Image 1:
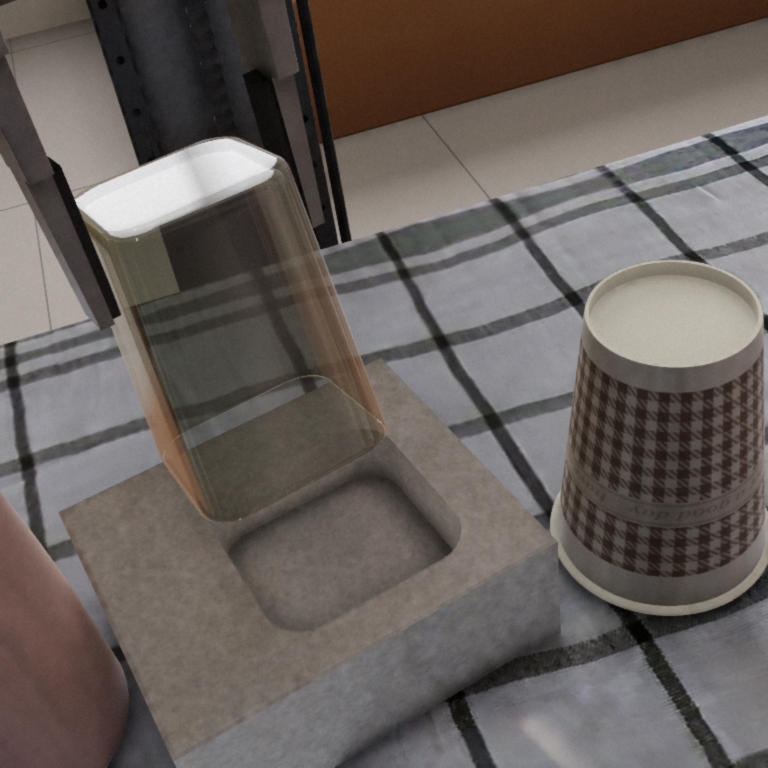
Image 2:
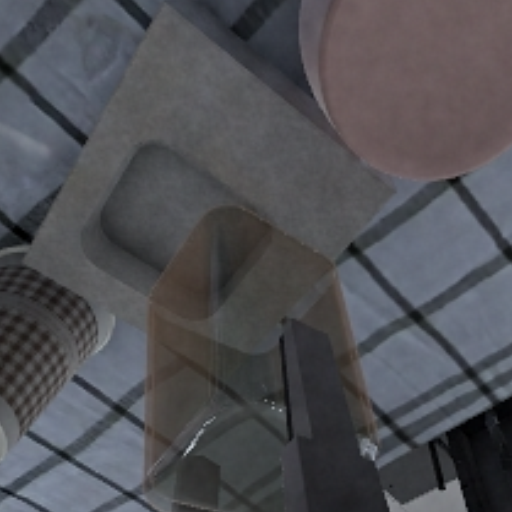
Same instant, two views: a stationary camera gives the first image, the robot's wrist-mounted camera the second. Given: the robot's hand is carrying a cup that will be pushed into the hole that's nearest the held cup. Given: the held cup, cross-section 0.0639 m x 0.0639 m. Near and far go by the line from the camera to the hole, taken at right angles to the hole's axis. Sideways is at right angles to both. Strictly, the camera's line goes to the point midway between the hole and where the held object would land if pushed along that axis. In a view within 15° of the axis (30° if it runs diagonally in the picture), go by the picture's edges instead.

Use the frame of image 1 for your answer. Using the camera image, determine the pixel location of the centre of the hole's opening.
(332, 521)
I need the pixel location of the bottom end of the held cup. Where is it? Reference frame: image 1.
(270, 442)
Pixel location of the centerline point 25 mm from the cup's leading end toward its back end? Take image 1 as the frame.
(246, 378)
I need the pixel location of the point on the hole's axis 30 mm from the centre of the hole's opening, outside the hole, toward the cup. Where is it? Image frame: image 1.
(315, 453)
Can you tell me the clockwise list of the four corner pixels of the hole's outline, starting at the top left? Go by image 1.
(196, 504), (371, 417), (478, 538), (284, 647)
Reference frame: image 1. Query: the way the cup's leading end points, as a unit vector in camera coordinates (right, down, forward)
[0.25, 0.83, 0.51]
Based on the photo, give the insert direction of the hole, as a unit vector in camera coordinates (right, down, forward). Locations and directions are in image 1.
[0.13, 0.74, 0.66]
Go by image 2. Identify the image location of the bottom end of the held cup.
(243, 288)
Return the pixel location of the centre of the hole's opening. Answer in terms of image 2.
(175, 239)
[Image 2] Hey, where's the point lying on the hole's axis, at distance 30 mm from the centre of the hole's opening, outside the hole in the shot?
(157, 273)
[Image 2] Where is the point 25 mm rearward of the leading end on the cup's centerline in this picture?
(248, 327)
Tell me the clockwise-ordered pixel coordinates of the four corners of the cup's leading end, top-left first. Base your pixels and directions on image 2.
(217, 191), (348, 267), (264, 363), (136, 310)
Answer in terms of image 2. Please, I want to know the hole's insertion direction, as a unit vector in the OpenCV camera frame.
[0.01, -0.54, 0.84]
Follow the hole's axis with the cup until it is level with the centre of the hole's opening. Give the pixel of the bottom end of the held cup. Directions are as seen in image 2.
(246, 277)
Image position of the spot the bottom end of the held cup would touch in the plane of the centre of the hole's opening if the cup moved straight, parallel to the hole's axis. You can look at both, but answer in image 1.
(276, 462)
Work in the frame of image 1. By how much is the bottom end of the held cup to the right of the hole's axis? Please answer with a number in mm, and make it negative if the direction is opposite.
-12.1
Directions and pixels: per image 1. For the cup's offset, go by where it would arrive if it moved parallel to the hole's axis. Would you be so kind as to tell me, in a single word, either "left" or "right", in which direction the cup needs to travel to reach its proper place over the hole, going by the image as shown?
right
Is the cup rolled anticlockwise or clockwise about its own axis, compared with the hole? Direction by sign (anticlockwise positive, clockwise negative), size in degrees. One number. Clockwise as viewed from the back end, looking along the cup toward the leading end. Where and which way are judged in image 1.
+1
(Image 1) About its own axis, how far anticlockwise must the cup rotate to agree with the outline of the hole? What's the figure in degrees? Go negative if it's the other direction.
-1
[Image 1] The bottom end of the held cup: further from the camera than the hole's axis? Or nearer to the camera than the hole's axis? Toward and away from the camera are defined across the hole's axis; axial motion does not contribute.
further
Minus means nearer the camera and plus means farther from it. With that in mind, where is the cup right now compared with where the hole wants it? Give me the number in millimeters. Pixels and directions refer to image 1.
+31.2 mm
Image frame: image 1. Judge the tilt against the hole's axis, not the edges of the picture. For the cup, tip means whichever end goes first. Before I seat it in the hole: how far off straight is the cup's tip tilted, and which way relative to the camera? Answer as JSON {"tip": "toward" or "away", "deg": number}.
{"tip": "toward", "deg": 12}
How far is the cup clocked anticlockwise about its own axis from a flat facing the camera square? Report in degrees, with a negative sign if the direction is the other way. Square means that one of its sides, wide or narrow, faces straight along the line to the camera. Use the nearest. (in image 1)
+12
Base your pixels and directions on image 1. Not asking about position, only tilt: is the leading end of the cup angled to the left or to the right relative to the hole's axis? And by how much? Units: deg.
4° right
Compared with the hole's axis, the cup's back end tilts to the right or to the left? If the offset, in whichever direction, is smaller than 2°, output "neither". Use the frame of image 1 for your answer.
left
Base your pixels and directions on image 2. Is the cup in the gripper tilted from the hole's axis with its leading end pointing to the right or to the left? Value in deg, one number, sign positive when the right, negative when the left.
-12
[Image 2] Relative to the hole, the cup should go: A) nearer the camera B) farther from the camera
A
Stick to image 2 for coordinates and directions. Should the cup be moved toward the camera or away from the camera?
toward the camera
